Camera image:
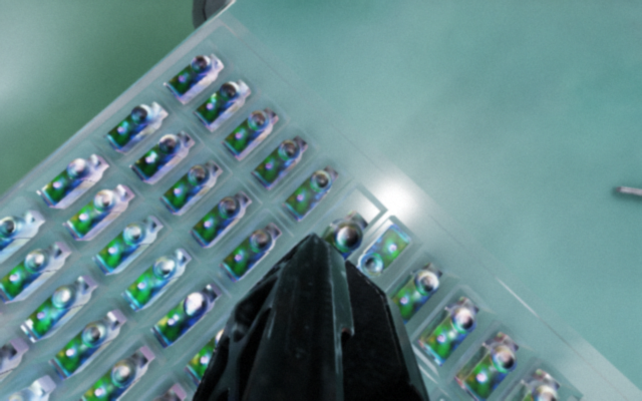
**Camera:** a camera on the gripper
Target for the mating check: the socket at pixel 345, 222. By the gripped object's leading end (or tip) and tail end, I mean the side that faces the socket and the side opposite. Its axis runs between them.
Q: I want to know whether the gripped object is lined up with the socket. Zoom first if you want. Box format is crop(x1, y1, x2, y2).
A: crop(200, 170, 390, 360)
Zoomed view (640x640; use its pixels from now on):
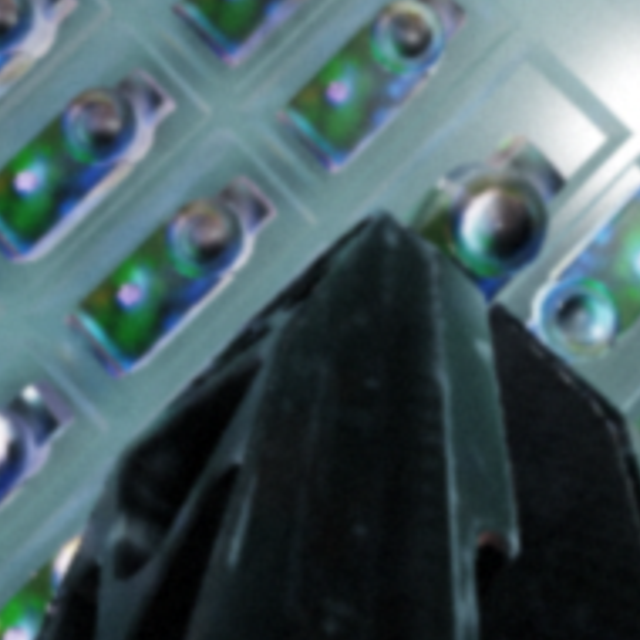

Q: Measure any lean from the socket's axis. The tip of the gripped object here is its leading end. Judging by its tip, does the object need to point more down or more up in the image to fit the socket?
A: down

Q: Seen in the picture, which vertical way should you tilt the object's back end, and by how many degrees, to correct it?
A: Up, 14°

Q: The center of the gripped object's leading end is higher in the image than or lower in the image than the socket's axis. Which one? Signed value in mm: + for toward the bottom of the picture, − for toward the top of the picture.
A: 10.3

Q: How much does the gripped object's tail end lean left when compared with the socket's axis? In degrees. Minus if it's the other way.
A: -16

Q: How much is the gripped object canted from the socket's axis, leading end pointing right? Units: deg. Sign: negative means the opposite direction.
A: -16

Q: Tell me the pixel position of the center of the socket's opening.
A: [490, 177]

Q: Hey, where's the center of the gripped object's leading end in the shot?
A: [437, 249]

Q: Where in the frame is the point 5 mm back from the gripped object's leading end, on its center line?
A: [450, 260]

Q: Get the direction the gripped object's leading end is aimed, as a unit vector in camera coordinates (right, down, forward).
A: [-0.26, -0.08, 0.96]

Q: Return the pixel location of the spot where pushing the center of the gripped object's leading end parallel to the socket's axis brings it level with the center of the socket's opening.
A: [433, 246]
